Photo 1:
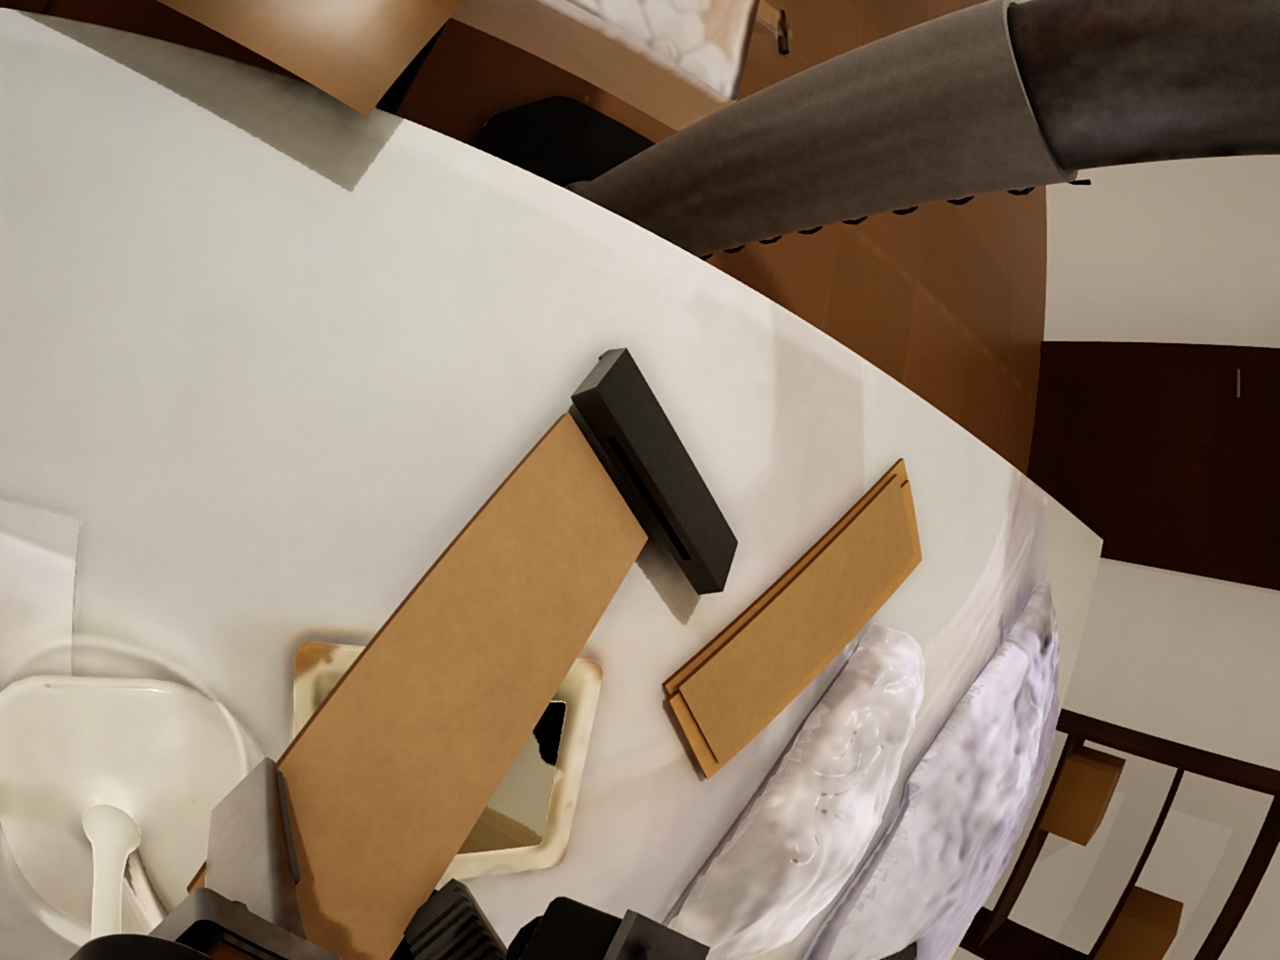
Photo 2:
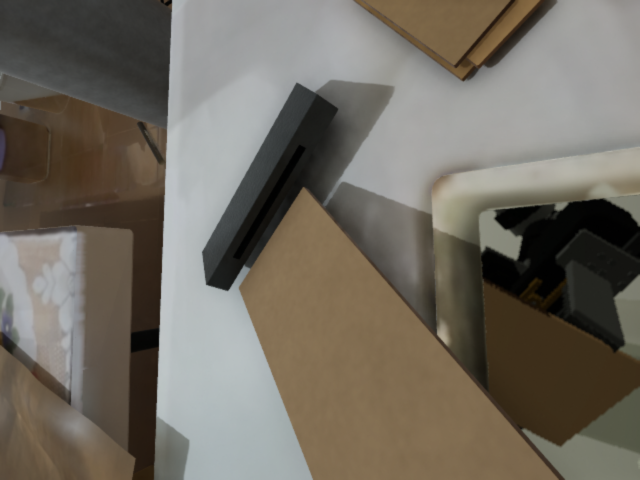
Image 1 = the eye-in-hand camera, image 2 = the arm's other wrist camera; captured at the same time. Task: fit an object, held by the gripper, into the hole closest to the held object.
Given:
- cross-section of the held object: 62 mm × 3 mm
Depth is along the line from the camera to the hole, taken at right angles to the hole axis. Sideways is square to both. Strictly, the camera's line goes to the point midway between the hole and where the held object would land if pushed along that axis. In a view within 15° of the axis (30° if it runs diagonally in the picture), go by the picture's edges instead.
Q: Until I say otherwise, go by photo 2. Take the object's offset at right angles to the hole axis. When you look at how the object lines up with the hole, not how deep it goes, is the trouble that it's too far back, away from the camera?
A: Yes
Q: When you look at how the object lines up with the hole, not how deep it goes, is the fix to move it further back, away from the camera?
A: No
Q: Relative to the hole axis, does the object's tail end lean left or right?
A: right
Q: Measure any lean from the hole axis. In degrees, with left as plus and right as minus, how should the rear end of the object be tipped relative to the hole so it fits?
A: +4°
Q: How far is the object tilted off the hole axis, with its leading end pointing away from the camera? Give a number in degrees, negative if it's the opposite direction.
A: -5
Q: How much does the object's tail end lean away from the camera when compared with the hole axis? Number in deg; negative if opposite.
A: +5
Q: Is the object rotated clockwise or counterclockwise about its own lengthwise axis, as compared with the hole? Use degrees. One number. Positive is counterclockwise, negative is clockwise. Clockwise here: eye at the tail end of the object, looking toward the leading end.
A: -1
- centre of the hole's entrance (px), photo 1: [651, 502]
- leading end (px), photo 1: [607, 478]
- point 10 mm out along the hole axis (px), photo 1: [642, 519]
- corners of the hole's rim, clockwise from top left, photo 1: [605, 438], [613, 435], [691, 559], [684, 560]
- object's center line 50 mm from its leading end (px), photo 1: [539, 574]
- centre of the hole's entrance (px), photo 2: [267, 205]
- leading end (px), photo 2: [271, 240]
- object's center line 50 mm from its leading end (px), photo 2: [312, 310]
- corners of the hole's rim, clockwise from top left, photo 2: [299, 144], [306, 148], [239, 259], [232, 257]
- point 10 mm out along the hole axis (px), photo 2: [272, 215]
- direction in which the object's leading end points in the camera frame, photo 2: [-0.41, -0.54, 0.74]
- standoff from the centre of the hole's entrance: 0.7 mm
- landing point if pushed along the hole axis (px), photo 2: [271, 239]
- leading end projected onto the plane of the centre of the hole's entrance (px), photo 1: [608, 477]
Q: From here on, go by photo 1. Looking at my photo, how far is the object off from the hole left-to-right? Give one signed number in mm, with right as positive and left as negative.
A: -18.8 mm
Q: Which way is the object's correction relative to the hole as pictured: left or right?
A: Right
